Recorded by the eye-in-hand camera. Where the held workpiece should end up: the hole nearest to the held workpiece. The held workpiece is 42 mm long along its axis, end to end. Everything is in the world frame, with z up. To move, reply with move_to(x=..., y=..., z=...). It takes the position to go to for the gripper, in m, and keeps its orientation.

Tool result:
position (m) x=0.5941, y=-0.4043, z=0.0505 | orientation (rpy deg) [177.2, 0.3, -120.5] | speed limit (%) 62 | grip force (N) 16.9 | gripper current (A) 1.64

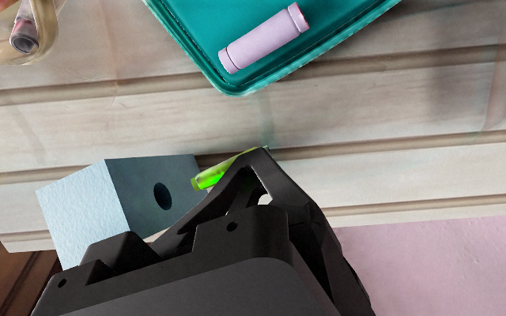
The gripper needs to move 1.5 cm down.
move_to(x=0.5941, y=-0.4043, z=0.0355)
